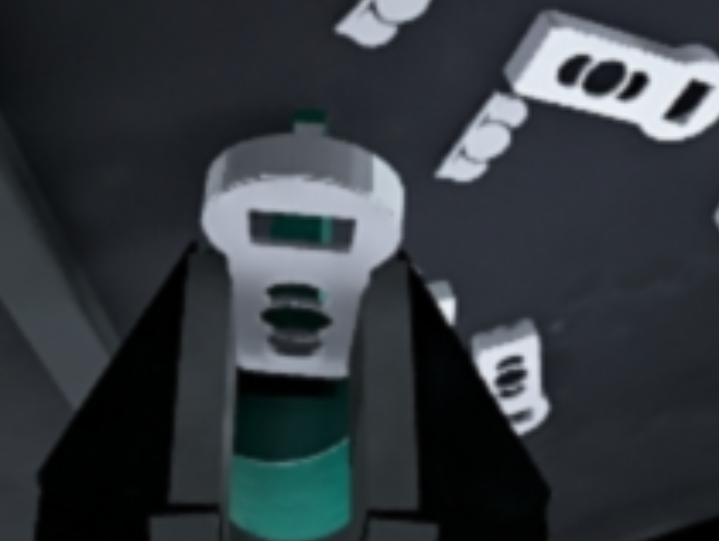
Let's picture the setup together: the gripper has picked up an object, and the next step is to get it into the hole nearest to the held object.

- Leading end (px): x=294, y=352
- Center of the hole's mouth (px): x=280, y=374
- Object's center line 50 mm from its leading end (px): x=304, y=187
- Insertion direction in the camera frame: [0.05, 0.54, 0.84]
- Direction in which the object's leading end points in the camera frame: [-0.04, 0.39, 0.92]
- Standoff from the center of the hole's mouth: 4.0 mm
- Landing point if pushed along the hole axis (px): x=296, y=365
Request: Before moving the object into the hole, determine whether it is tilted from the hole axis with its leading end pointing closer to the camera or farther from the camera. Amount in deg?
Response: Farther, 10°
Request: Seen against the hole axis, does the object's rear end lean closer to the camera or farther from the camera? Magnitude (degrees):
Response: Closer, 10°
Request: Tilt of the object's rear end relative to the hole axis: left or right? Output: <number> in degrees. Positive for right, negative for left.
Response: 4
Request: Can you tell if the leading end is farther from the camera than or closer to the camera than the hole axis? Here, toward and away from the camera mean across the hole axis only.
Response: Farther
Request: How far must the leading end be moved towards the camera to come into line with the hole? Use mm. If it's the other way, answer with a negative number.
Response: 1.2
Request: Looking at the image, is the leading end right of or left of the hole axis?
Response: Right
